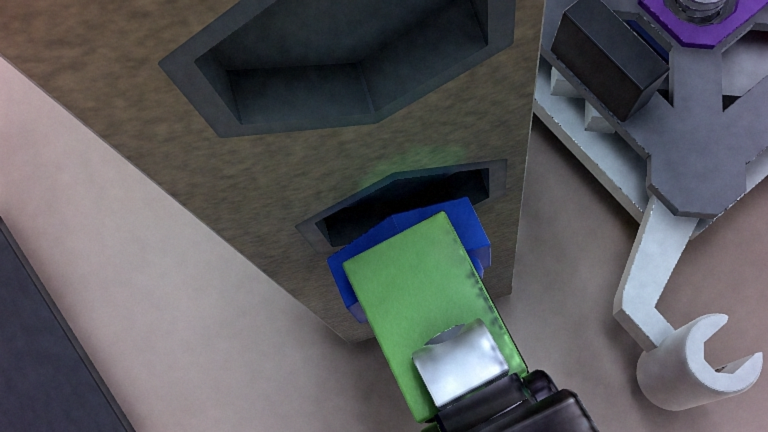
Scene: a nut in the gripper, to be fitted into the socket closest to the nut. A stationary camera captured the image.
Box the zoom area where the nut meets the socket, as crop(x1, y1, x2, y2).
crop(230, 50, 560, 380)
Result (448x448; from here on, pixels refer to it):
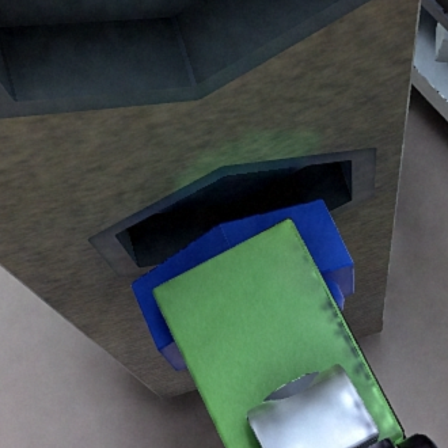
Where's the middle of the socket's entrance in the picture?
(239, 216)
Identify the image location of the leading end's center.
(232, 256)
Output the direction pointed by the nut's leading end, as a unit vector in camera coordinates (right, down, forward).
[-0.39, -0.87, 0.31]
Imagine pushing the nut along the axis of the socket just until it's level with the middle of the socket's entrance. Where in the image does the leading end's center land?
(224, 230)
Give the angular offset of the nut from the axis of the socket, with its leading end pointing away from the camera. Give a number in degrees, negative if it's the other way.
1.3
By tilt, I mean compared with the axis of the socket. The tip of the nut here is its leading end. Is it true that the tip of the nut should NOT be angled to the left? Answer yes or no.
yes
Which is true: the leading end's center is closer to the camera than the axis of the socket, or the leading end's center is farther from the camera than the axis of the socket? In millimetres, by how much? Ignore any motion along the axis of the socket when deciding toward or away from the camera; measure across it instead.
5.3 mm farther
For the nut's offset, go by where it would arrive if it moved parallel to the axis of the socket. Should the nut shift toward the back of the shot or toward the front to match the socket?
Toward the front
